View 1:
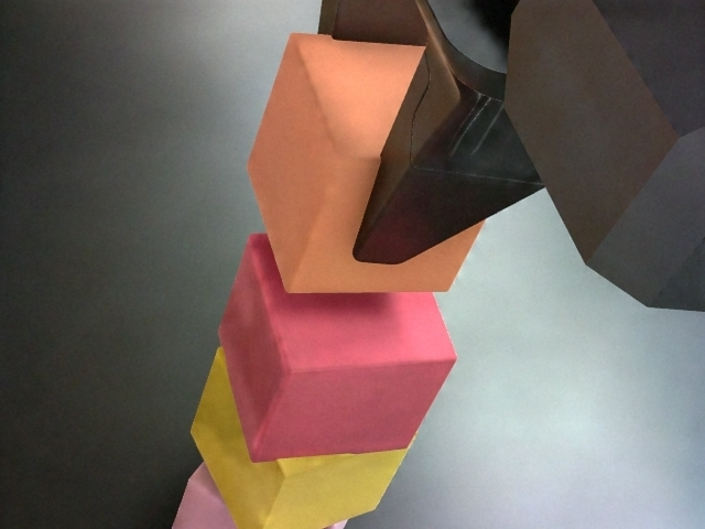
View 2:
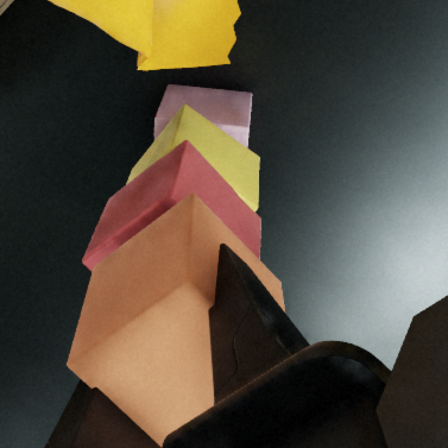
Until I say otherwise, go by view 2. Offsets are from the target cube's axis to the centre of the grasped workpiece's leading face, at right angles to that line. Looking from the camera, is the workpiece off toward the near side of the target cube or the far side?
Near side
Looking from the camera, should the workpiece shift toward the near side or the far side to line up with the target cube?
Far side
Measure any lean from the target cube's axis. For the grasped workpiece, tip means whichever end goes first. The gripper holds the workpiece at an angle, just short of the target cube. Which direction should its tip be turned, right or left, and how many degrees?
Right, 4 degrees
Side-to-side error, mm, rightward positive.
5 mm
